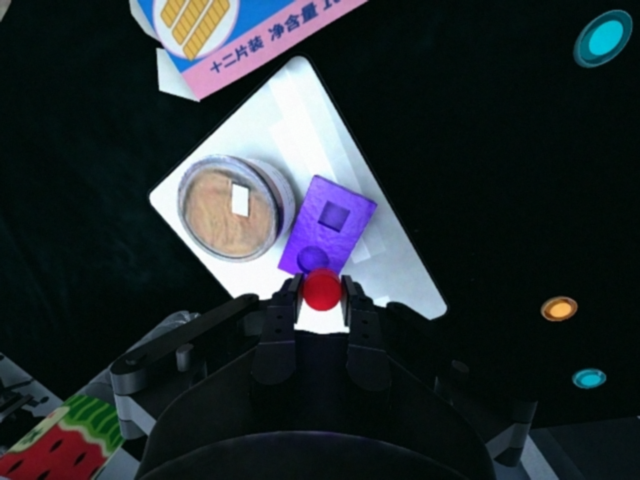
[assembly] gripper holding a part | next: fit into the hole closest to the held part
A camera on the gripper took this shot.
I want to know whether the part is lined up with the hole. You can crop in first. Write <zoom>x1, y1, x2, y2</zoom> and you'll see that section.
<zoom>280, 230, 380, 330</zoom>
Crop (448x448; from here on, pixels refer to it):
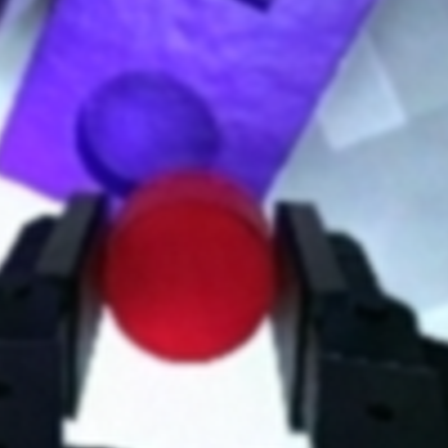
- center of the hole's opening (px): [145, 139]
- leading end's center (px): [190, 249]
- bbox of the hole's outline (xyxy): [74, 71, 217, 204]
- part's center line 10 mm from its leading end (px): [189, 273]
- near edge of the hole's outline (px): [163, 73]
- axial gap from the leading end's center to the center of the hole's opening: 37.1 mm
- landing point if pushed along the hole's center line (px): [209, 155]
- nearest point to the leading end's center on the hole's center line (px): [112, 229]
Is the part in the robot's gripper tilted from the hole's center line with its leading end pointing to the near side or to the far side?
far side
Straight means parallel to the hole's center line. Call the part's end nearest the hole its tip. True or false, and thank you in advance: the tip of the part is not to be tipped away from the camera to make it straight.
True
